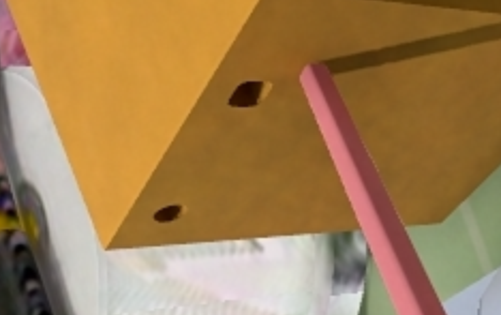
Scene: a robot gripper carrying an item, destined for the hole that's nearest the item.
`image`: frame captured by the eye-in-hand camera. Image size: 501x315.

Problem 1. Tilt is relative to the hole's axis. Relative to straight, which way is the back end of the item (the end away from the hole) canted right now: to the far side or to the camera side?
Camera side
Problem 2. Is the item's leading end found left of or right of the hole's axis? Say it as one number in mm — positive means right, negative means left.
8
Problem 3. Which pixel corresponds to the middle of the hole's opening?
[250, 94]
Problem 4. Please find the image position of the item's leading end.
[313, 72]
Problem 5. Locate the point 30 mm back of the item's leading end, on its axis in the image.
[407, 278]
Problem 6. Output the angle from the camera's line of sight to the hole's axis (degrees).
60°
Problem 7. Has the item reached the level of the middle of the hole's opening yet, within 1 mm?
yes
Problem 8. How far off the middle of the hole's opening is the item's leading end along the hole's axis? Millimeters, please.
0 mm
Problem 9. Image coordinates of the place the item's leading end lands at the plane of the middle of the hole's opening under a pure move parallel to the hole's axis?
[312, 70]
